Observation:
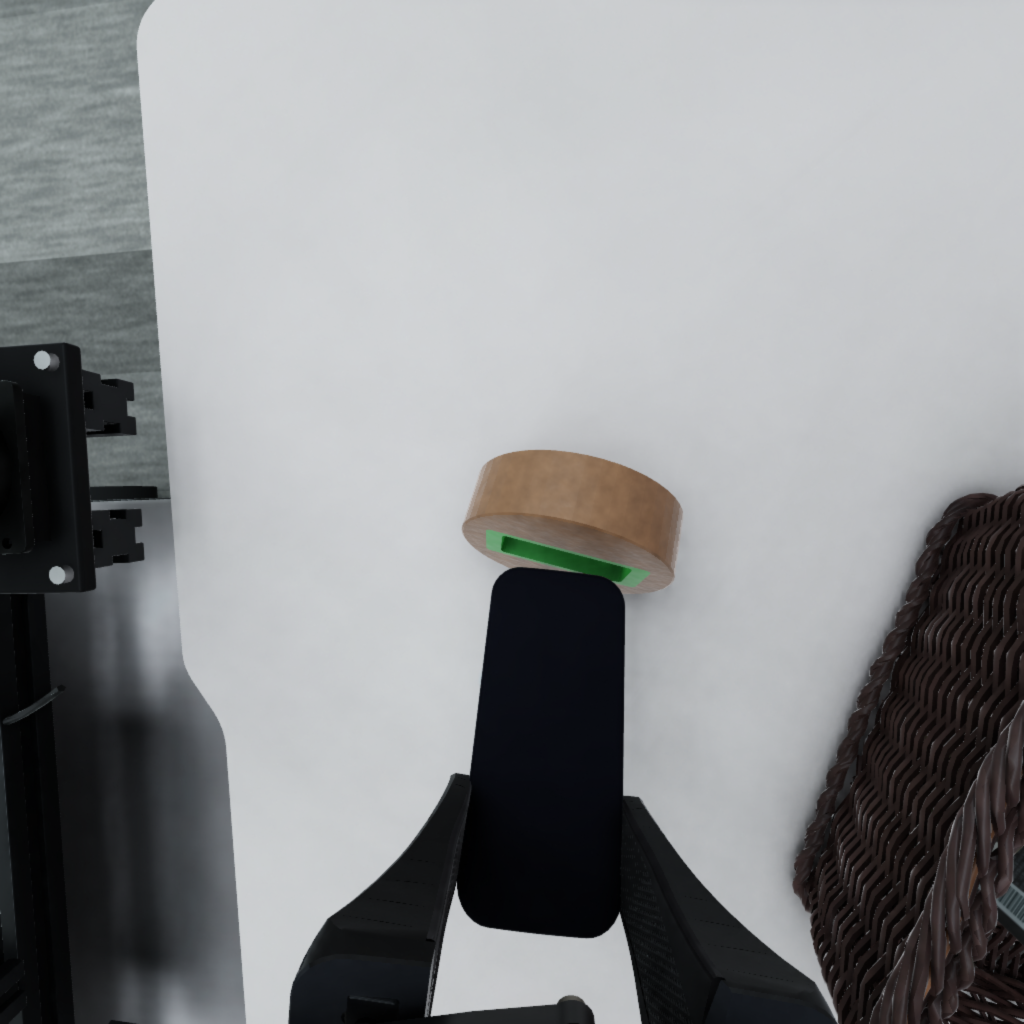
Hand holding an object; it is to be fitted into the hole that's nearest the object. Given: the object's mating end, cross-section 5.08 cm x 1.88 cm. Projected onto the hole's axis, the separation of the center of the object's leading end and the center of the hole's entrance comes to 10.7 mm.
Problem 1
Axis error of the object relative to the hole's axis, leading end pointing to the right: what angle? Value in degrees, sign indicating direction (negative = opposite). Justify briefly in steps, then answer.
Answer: Leading end at (557, 575)
50 mm back along its center line: (548, 711)
If it were straight, that would be at (526, 706)
The difference has a component of 22.3 px to the right
At about 2.83 px/mm, that's 22.3 / 2.83 = 7.9 mm
Its back end leans asin(7.9 / 50) = 9° that way, so its leading end points to the left
Final answer: -9
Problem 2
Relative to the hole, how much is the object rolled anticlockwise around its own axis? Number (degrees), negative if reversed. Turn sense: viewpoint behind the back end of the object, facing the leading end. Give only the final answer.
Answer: -1
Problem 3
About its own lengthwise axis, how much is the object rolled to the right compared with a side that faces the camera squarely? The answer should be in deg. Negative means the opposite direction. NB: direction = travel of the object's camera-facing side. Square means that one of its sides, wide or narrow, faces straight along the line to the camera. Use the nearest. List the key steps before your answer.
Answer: Across its leading end, its midline runs from (509, 569) to (606, 580)
Square to the camera, that would run from (509, 571) to (607, 579)
So it's rolled about 7° to the right
Final answer: 7
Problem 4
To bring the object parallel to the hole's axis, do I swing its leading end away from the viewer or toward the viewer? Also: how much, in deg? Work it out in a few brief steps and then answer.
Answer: If it were straight, the object would be seen about 75° from end-on
It's seen about 75° from end-on
Its back end leans 75 - 75 = 0°
Final answer: 0°
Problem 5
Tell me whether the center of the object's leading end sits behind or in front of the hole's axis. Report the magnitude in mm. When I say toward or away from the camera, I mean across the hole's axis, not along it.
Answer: In front, 13.5 mm
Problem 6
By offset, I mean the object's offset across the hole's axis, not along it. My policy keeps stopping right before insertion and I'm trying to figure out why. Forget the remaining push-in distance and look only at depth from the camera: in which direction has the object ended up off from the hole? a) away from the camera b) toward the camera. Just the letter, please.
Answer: b
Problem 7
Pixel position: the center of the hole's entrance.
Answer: (563, 559)
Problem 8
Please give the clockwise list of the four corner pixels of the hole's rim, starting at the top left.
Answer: (501, 535), (633, 569), (620, 582), (501, 551)
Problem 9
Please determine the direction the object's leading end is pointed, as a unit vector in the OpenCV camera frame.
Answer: [0.10, -0.92, 0.38]
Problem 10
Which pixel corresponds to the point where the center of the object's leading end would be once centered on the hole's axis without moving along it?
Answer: (557, 583)
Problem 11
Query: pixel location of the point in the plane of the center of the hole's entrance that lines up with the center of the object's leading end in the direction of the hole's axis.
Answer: (563, 550)
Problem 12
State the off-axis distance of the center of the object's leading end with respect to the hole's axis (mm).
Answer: 13.5 mm
